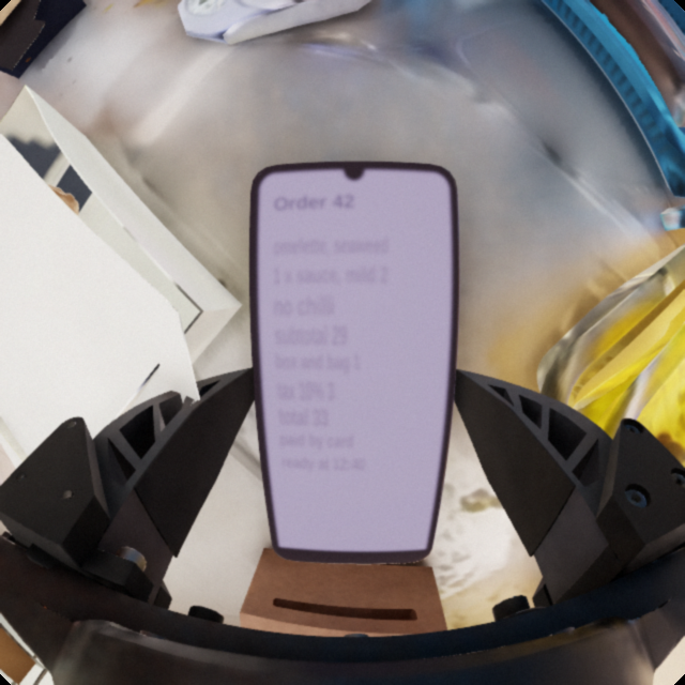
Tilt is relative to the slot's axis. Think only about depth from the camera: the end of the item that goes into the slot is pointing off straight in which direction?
Away from the camera
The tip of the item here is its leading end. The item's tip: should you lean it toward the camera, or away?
toward
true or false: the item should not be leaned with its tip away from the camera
true
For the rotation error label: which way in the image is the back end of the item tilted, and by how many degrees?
Left, 7.8°
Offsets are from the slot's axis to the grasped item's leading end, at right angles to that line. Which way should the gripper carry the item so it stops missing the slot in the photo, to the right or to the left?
It should carry it to the right.
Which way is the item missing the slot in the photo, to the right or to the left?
It's missing it to the left.
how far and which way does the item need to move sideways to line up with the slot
4 mm right
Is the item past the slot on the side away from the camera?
Yes
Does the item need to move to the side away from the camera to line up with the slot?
No
